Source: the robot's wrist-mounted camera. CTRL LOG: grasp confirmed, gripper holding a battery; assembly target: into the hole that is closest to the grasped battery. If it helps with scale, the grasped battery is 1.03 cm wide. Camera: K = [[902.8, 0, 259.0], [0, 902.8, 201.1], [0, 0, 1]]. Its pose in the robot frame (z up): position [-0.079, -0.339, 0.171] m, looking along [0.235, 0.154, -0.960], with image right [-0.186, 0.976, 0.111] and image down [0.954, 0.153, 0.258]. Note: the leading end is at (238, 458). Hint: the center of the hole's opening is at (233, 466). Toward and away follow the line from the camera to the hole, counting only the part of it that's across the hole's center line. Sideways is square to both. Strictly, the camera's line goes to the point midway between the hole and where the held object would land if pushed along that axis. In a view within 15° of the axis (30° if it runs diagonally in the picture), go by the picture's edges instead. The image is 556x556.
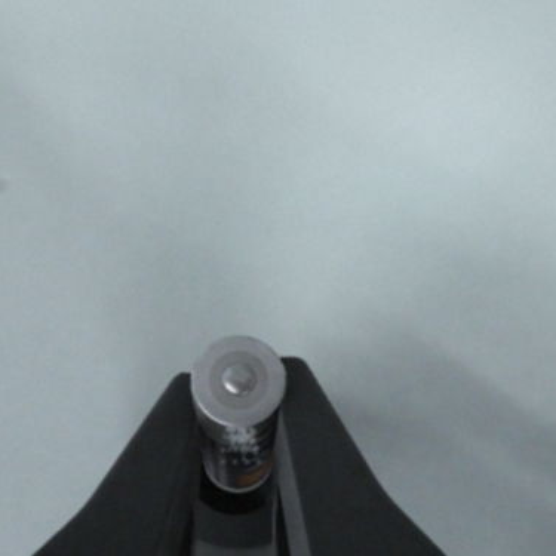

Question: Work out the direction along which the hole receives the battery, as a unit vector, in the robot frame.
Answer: [0.84, 0.00, -0.54]

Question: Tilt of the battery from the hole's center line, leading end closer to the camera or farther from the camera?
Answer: farther

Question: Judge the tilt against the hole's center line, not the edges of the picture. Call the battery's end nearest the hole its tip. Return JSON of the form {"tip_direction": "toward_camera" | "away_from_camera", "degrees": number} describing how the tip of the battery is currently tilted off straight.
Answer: {"tip_direction": "away_from_camera", "degrees": 19}

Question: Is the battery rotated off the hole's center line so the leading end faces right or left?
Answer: right

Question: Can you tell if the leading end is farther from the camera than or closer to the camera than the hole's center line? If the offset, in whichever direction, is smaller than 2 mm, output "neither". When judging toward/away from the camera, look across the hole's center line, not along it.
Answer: neither

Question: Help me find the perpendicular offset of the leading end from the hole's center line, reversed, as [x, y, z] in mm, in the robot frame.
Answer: [0.1, -0.3, 0.1]
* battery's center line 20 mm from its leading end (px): (238, 428)
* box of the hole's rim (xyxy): [184, 422, 280, 514]
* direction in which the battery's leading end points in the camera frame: [-0.02, 0.45, 0.89]
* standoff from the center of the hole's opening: 2.7 mm
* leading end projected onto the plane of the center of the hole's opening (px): (234, 466)
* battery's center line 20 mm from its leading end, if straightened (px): (268, 389)
